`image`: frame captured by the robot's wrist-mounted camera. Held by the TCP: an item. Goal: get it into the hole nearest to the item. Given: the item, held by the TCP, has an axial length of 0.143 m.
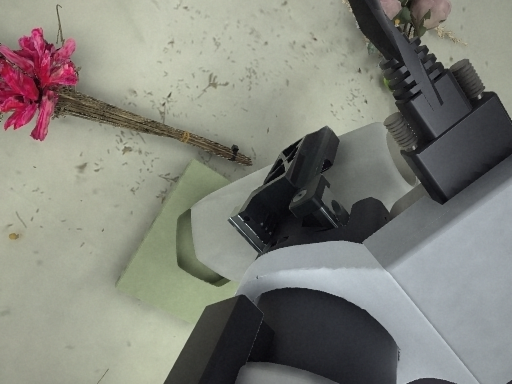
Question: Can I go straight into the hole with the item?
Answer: No. Swing the item's back end 17 degrees down in the image and 21 degrees toward the camera, pivoting on its leading end. Shift the item 4.8 mm down in the image and 2.4 mm toward the camera. Then push it straight in.
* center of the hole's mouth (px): (218, 239)
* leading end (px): (228, 234)
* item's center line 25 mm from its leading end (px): (249, 225)
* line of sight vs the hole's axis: 16 degrees
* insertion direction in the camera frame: [-0.38, 0.11, 0.92]
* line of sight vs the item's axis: 42 degrees
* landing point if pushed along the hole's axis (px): (221, 234)
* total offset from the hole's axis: 5.4 mm
